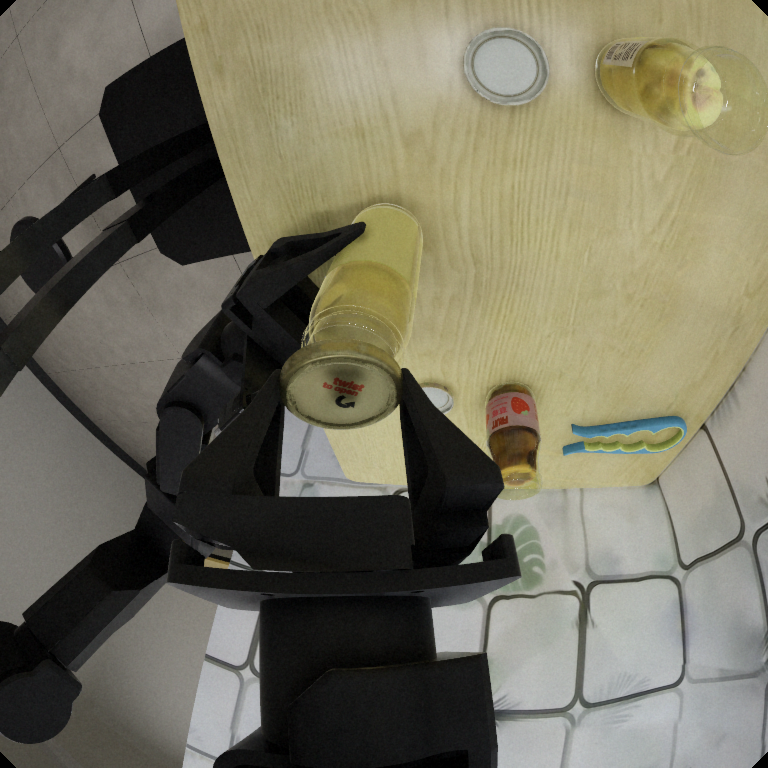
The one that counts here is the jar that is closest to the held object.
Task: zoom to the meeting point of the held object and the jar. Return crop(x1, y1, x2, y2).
crop(230, 270, 410, 450)
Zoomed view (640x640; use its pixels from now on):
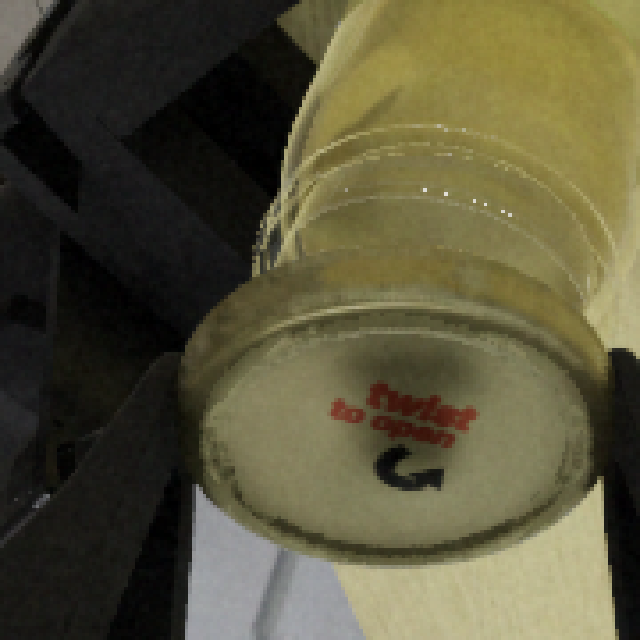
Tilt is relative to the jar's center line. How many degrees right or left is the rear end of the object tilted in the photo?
11° right.
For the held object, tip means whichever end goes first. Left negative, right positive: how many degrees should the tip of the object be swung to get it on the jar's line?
11°
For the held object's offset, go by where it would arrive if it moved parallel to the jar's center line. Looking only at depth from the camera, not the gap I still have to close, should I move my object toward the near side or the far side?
Toward the far side.
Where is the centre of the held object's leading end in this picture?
(396, 402)
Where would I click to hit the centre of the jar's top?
(426, 325)
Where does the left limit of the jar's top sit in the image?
(250, 276)
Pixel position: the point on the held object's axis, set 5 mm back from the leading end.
(395, 432)
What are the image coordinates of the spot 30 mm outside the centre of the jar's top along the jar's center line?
(378, 499)
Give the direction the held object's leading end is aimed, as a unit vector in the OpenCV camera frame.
[-0.07, -0.76, 0.64]
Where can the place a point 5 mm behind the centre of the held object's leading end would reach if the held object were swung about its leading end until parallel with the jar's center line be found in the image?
(387, 432)
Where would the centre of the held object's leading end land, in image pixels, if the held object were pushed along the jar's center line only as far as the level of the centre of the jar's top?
(421, 312)
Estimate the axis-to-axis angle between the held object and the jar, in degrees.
12 degrees
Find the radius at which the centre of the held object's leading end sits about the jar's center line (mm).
2.6 mm
